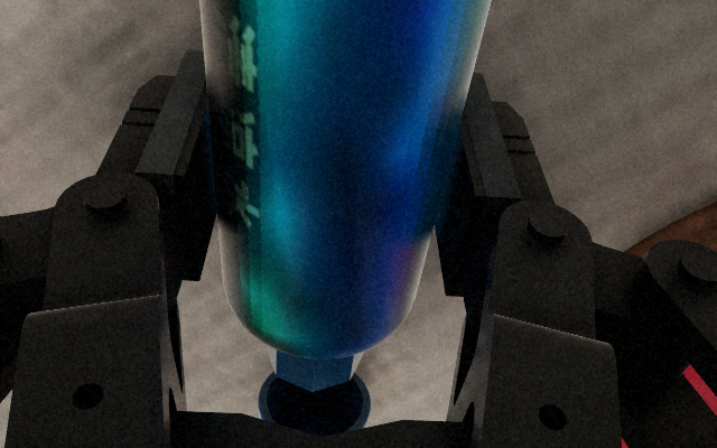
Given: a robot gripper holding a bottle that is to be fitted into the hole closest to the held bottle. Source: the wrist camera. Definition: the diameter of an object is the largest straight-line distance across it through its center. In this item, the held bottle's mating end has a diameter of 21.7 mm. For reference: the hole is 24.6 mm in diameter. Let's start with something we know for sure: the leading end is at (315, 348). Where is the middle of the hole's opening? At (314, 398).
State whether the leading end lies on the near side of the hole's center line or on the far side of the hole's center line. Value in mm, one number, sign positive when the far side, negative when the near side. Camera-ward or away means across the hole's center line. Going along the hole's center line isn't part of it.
-2.3
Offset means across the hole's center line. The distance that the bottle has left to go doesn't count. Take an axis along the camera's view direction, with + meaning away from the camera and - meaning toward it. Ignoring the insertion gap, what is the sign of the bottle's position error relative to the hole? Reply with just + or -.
-
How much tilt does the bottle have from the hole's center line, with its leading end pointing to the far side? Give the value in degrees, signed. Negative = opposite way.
11
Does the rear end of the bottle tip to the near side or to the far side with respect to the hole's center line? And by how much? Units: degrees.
near side, 11°
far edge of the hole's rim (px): (317, 362)
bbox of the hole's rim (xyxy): [266, 363, 362, 439]
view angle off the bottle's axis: 35°
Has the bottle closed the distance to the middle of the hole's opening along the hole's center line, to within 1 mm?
no
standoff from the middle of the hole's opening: 20.0 mm
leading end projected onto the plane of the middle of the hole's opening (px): (310, 405)
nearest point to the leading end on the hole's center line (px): (319, 341)
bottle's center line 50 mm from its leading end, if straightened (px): (331, 158)
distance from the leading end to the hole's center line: 2.5 mm
